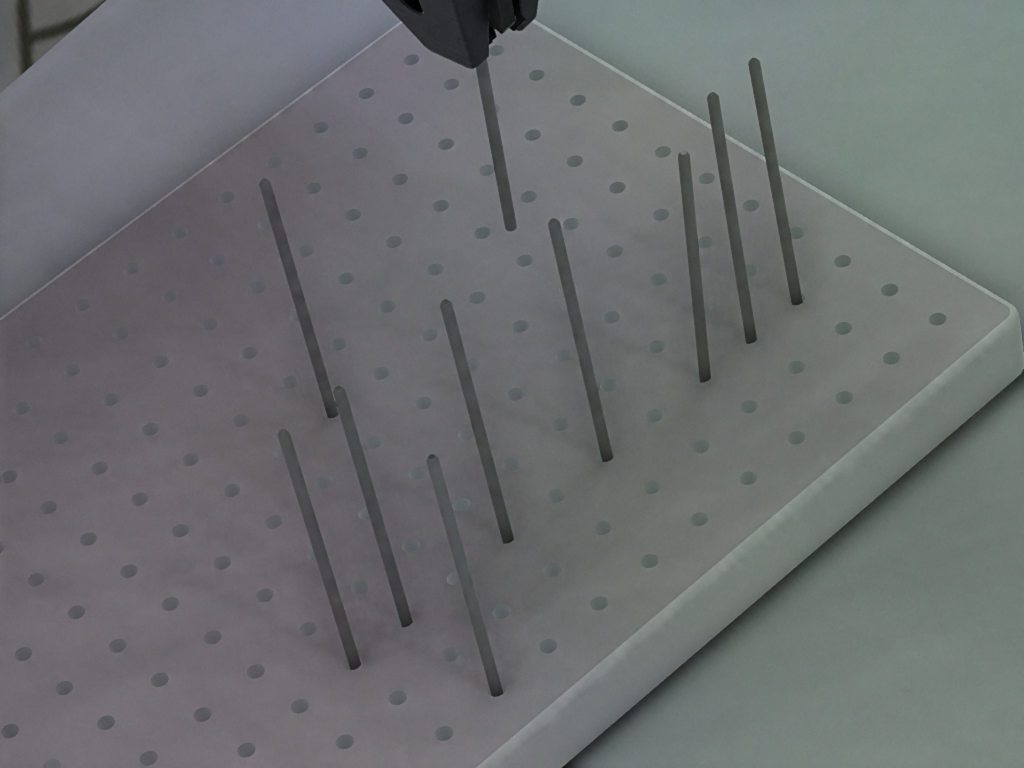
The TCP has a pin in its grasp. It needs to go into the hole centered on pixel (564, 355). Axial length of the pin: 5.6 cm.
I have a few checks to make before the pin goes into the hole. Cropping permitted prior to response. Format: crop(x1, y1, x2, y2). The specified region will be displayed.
crop(200, 90, 770, 660)
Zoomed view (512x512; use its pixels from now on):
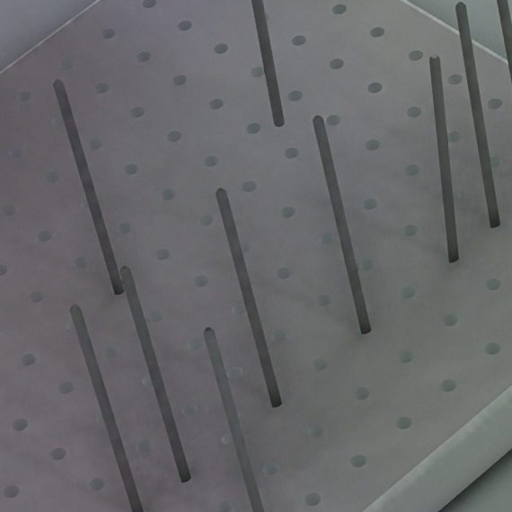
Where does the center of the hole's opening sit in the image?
(327, 238)
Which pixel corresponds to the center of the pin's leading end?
(279, 124)
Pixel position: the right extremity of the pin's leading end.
(284, 123)
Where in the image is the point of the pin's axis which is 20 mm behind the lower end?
(266, 53)
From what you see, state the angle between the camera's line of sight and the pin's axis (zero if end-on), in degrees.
33
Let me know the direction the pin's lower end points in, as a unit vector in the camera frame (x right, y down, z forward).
[0.10, 0.51, 0.86]
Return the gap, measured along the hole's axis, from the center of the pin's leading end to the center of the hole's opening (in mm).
32.7
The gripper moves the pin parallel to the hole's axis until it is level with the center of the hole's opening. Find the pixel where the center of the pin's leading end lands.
(313, 268)
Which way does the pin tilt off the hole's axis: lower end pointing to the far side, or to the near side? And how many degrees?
14 degrees to the far side
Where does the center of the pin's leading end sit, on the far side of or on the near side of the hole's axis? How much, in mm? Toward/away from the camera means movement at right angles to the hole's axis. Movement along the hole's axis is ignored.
6.1 mm to the near side
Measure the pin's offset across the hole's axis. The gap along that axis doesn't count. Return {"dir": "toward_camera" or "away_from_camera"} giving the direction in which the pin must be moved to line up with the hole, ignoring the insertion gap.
{"dir": "away_from_camera"}
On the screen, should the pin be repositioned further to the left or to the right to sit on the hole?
It should be repositioned further to the right.
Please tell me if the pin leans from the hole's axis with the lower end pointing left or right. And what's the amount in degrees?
2 degrees left
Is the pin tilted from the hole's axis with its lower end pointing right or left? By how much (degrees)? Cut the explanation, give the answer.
2 degrees left
